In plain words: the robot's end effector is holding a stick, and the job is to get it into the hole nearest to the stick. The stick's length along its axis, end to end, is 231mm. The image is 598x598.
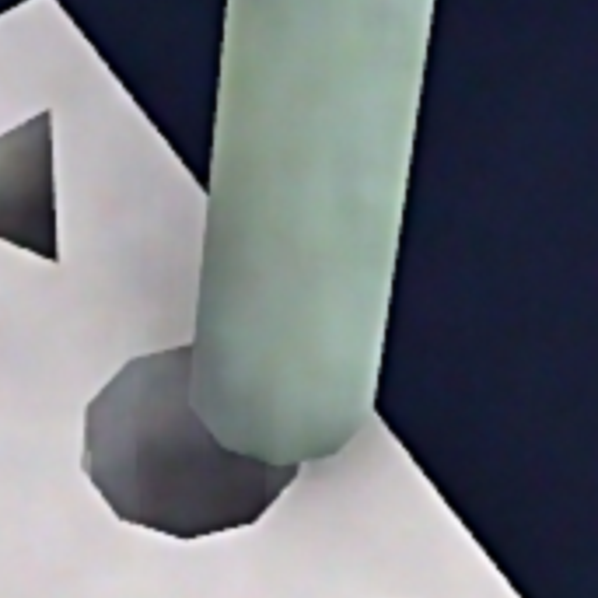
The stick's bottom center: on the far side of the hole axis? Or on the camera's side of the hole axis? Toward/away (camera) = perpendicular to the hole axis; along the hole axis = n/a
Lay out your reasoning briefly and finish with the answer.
Bottom at [281, 385], hole at [191, 440]
Gap along the axis ≈ 1.6 mm
Pushed straight in, it lands at [282, 397]
Its miss has a component of 39.8 px away from the camera
Scale that way ≈ 12.83 px/mm
Offset = 39.8 / 12.83 = 3.1 mm
Final answer: far side

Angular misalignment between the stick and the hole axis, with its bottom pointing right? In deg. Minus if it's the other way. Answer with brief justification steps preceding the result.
Bottom at [281, 385]
30 mm back along its center line: [314, 126]
If it were straight, that would be at [277, 149]
The difference has a component of 37.0 px right
At about 15.79 px/mm, that's 37.0 / 15.79 = 2.3 mm
Its rear end leans asin(2.3 / 30) = 4° that way, so its bottom points left
Final answer: -4

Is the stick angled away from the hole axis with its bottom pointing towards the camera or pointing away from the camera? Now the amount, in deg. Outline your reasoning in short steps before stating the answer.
Bottom at [281, 385]
30 mm back along its center line: [314, 126]
If it were straight, that would be at [277, 149]
The difference has a component of 23.2 px away from the camera
At about 13.35 px/mm, that's 23.2 / 13.35 = 1.7 mm
Its rear end leans asin(1.7 / 30) = 3° that way, so its bottom points towards the camera
Final answer: towards, 3°

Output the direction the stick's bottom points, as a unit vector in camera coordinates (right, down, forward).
[-0.10, 0.56, 0.82]
